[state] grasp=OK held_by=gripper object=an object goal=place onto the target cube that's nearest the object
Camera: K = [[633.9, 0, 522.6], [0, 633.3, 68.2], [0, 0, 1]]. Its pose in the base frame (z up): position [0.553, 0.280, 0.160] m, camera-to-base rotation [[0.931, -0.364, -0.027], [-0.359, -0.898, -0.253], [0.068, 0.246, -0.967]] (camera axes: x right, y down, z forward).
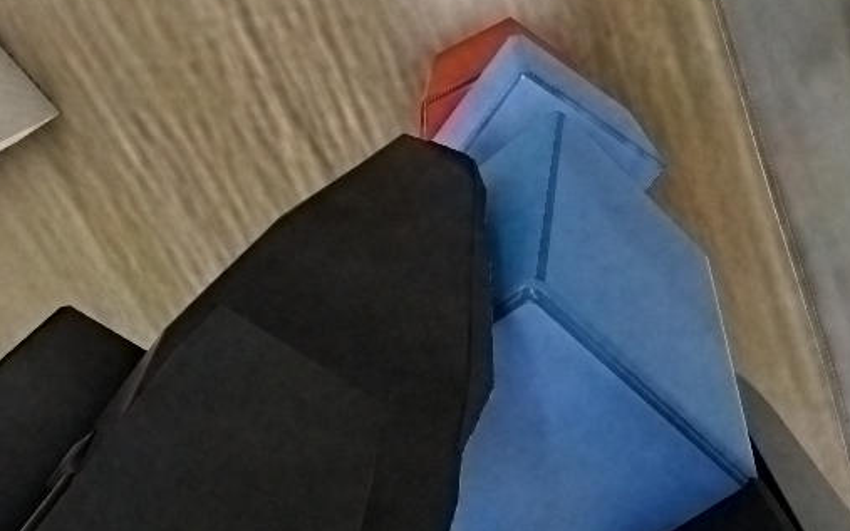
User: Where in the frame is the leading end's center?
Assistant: [549, 248]
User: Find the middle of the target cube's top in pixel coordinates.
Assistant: [539, 193]
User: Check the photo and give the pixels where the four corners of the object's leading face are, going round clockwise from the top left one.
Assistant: [393, 235], [556, 104], [714, 261], [544, 365]
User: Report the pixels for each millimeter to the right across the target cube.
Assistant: 6.5
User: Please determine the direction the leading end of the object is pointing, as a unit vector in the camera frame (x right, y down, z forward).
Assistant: [0.11, -0.39, 0.91]
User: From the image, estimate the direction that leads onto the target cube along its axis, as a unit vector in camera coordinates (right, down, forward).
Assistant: [-0.07, -0.25, 0.97]
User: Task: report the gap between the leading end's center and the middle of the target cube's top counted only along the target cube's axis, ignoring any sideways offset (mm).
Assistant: 15.5
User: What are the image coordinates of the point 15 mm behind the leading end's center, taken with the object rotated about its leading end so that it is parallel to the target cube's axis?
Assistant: [565, 321]
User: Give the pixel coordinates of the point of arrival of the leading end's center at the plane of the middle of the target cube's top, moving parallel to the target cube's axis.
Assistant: [538, 195]
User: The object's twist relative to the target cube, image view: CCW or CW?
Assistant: CW
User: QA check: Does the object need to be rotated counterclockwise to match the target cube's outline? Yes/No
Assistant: Yes
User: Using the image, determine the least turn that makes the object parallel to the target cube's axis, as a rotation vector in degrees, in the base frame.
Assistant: [-5, 13, 0]
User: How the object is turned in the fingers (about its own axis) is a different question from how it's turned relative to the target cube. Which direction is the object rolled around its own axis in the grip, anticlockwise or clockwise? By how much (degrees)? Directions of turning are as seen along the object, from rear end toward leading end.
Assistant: 8° clockwise
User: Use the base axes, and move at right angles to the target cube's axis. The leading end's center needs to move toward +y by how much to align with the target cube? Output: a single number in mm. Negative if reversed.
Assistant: 0.3
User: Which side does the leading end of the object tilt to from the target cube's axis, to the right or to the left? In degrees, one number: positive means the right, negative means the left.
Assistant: 12
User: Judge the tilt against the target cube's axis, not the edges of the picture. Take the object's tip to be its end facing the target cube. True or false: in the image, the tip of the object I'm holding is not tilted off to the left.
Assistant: True
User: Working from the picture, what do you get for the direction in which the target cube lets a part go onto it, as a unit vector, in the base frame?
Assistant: [0.00, 0.00, -1.00]
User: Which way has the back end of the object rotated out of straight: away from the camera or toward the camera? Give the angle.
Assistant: Away from the camera, 7°
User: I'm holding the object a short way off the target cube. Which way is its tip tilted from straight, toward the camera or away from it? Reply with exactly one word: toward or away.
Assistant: toward
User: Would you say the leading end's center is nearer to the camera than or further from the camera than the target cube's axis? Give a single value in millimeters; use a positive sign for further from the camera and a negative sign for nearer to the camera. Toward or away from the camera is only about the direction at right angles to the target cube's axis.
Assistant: 0.3
